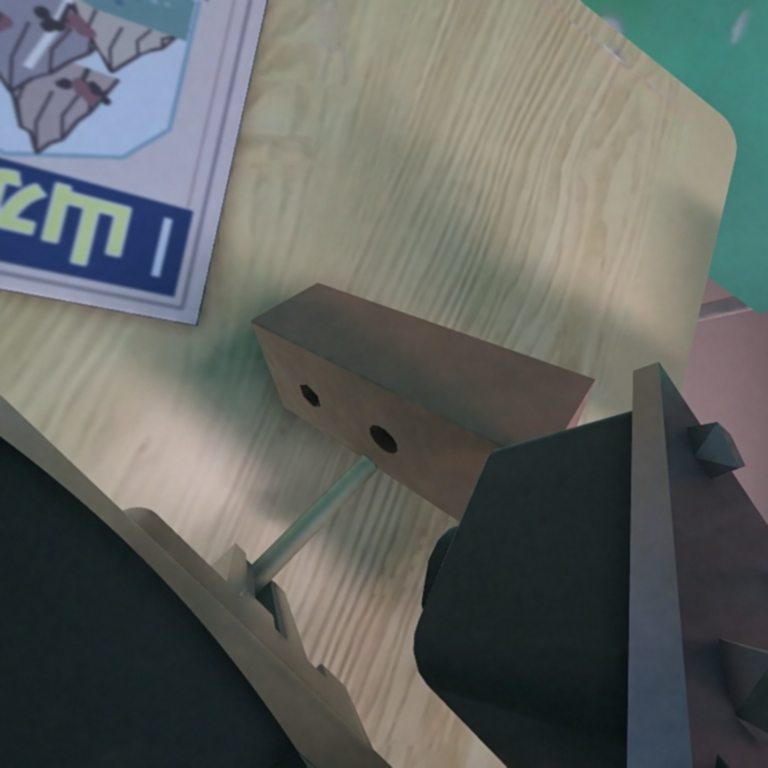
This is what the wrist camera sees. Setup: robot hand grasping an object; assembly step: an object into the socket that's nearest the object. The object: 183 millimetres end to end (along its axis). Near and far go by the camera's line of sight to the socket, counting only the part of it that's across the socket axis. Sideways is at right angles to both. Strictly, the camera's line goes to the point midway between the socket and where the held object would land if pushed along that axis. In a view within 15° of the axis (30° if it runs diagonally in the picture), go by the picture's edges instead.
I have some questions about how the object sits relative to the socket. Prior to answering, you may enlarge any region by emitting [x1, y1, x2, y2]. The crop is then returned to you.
[290, 400, 440, 550]
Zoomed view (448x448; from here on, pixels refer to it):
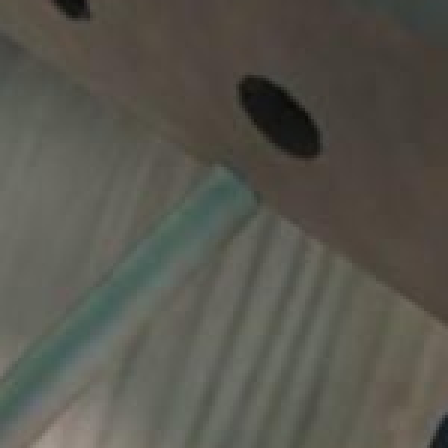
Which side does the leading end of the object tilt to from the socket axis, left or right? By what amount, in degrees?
0 degrees
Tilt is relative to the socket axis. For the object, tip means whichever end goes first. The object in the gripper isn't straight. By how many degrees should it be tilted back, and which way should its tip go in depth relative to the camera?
13°, tip away from the camera
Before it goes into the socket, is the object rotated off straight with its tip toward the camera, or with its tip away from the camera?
It's rotated with its tip toward the camera.
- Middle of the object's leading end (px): (242, 181)
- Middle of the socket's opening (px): (278, 118)
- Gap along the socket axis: 7.8 mm
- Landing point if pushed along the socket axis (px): (293, 130)
